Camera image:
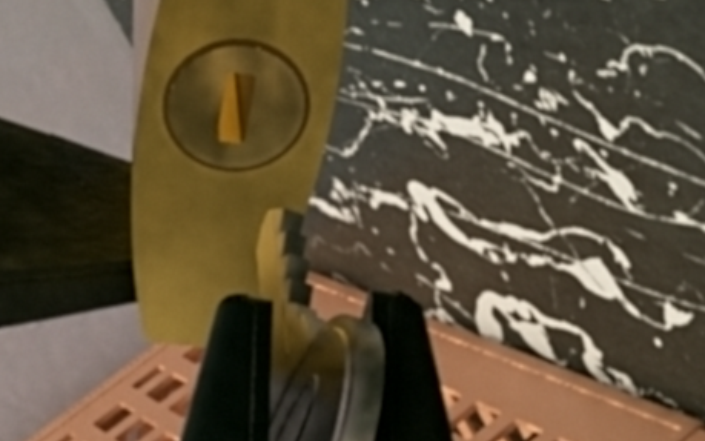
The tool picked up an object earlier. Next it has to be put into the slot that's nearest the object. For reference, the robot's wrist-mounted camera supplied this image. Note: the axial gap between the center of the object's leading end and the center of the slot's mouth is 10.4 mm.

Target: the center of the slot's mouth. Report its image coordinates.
(236, 107)

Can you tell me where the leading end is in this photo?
(275, 222)

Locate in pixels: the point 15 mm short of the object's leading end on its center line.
(286, 321)

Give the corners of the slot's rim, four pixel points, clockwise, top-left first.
(227, 71), (256, 74), (245, 143), (216, 140)

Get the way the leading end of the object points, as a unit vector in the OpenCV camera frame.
[0.00, -0.46, 0.89]

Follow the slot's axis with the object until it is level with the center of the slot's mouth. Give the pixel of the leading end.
(266, 158)

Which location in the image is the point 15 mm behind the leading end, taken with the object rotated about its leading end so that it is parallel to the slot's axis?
(288, 329)

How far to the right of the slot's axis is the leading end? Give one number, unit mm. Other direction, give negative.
2.0

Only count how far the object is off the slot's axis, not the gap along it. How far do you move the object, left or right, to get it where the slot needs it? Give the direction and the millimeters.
2.0 mm left

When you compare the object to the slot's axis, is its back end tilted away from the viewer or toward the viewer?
Toward

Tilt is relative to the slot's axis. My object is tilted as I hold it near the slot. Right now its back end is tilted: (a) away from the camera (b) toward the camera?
b

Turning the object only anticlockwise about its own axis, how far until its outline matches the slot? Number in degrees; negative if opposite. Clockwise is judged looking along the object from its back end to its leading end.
11

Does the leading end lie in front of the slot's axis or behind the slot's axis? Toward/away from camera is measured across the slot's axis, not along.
Behind

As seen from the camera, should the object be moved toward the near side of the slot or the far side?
near
